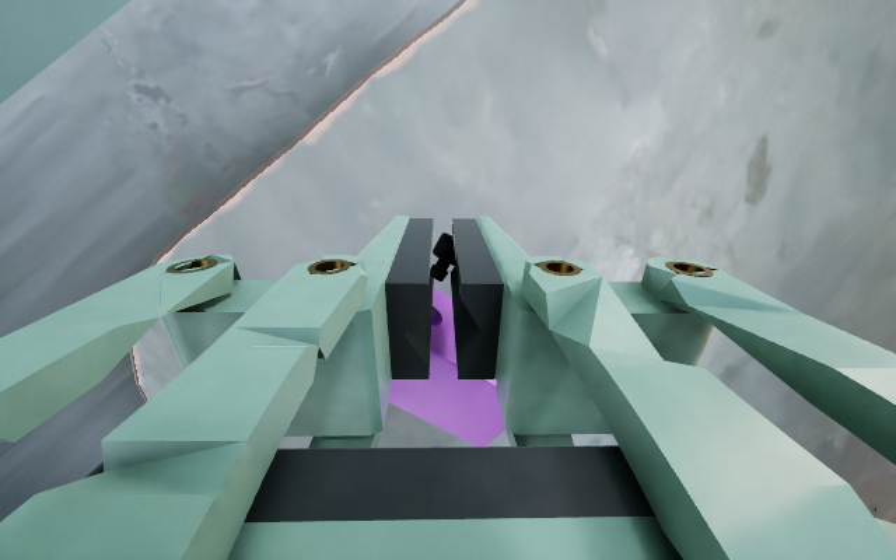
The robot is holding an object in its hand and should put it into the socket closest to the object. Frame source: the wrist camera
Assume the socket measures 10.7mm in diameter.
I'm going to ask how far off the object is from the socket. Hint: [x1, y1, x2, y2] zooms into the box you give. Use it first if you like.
[320, 200, 460, 340]
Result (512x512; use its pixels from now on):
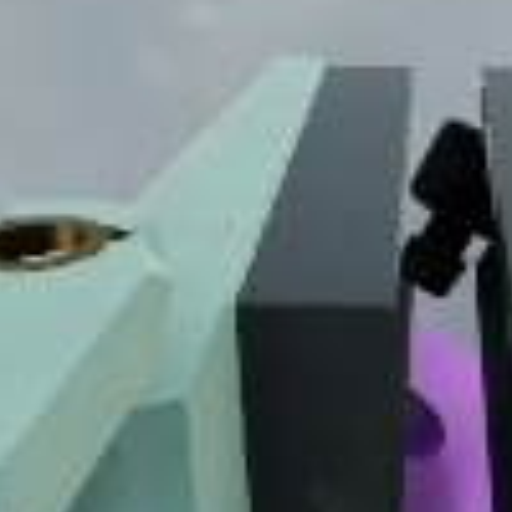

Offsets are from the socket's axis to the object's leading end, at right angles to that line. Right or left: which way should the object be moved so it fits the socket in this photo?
right

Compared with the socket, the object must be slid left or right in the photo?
Right
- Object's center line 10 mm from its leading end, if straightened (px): (477, 198)
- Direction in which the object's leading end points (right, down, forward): [-0.48, 0.87, 0.08]
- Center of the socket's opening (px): (395, 414)

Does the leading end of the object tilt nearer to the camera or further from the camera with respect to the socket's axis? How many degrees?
23° nearer

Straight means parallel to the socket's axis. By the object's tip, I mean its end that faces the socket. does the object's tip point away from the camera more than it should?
no
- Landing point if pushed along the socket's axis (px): (352, 386)
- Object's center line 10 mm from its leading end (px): (474, 185)
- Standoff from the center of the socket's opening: 12.6 mm
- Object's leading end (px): (419, 286)
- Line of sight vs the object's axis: 85°
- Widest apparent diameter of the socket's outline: 116 px
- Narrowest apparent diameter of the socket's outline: 66 px
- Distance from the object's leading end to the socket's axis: 4.8 mm
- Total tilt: 24°
